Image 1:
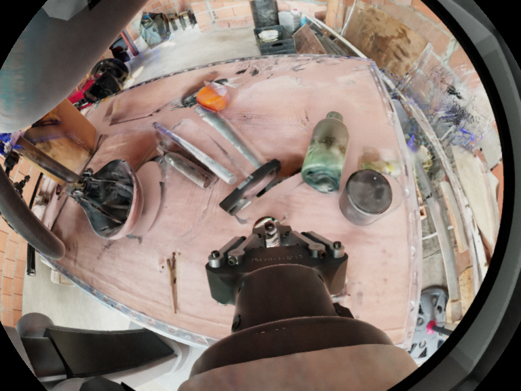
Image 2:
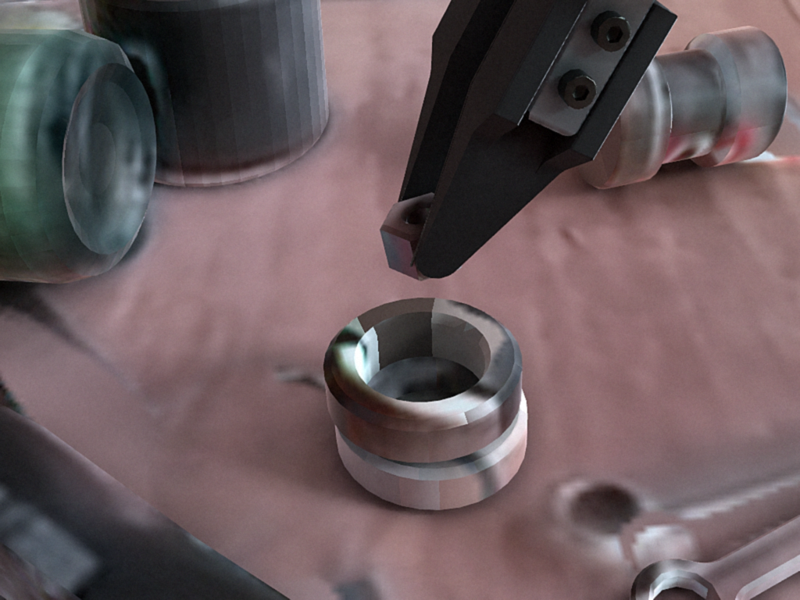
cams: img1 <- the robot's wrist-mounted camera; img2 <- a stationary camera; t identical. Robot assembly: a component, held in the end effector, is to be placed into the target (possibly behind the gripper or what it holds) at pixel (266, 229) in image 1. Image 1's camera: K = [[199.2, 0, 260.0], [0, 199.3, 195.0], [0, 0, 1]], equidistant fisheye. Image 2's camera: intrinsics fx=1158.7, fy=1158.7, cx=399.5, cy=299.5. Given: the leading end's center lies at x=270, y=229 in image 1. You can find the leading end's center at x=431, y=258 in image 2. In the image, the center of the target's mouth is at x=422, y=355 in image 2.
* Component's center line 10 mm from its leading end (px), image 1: x=270, y=225
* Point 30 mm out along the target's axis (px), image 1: x=263, y=223
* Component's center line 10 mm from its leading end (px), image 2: x=421, y=213
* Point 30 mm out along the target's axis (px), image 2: x=417, y=226
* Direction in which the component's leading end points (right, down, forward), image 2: [0.20, 0.81, 0.56]
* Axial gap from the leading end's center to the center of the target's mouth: 17.8 mm
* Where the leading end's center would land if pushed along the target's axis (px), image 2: x=433, y=332
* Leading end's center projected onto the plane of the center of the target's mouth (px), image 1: x=271, y=232
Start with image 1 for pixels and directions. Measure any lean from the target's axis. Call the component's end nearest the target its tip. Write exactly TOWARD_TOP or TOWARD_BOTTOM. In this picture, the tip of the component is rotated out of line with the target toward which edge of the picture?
TOWARD_BOTTOM
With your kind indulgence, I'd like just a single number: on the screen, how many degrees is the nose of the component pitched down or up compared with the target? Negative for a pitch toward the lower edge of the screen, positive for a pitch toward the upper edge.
-8°
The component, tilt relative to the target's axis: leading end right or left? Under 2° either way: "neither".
Left
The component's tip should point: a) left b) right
b
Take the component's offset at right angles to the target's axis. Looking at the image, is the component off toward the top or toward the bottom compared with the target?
It's off toward the bottom of the image.
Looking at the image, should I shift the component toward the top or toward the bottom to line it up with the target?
Shift it toward the top of the image.
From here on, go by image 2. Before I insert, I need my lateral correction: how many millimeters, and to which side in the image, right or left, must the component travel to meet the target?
2.3 mm, left
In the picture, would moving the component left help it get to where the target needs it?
Yes
